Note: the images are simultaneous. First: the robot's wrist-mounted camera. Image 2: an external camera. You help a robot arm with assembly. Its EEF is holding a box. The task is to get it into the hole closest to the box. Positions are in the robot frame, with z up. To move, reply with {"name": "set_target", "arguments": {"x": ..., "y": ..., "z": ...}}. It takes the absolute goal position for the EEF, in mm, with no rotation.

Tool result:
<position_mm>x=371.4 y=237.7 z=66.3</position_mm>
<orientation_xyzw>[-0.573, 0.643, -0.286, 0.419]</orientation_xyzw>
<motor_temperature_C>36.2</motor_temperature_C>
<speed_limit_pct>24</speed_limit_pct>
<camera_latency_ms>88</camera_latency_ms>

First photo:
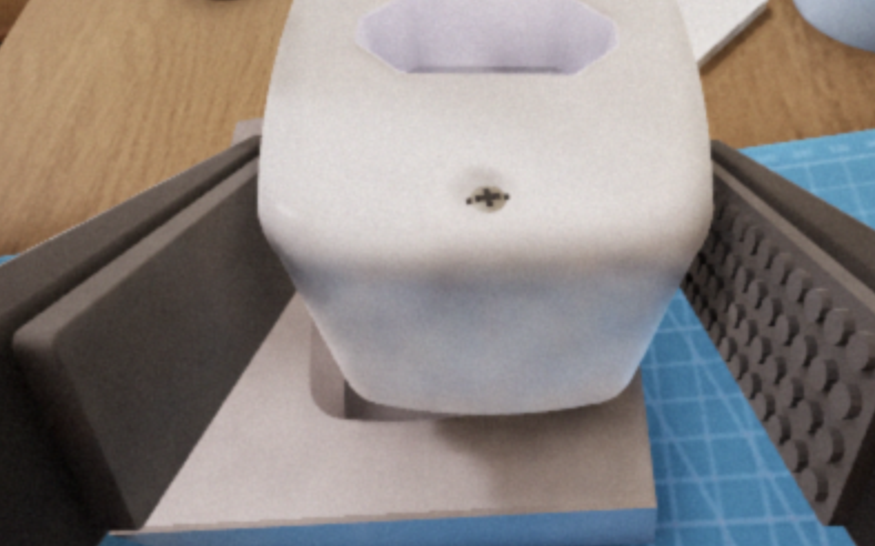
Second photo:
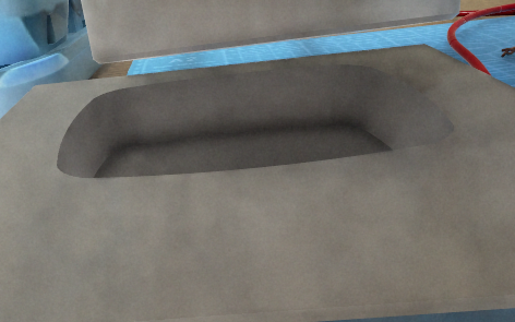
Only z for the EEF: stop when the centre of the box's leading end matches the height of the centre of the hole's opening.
{"name": "set_target", "arguments": {"x": 371.4, "y": 237.7, "z": 55.3}}
